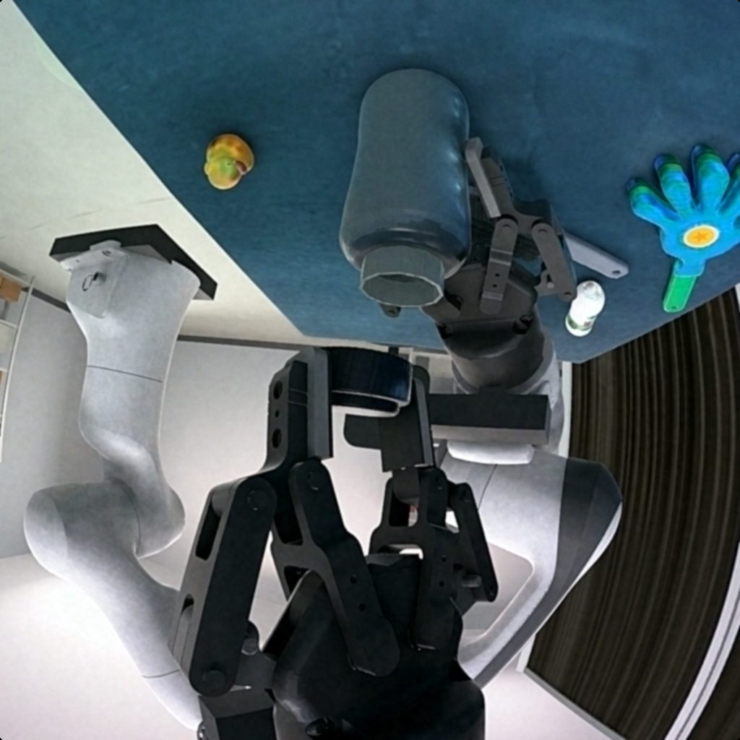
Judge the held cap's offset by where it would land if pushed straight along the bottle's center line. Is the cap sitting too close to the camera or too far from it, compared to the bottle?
Too close

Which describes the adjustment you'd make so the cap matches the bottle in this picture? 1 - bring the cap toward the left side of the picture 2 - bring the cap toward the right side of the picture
2

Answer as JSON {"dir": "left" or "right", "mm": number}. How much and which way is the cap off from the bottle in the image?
{"dir": "left", "mm": 13.3}

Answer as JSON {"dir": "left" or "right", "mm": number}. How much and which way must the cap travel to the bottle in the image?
{"dir": "right", "mm": 13.3}
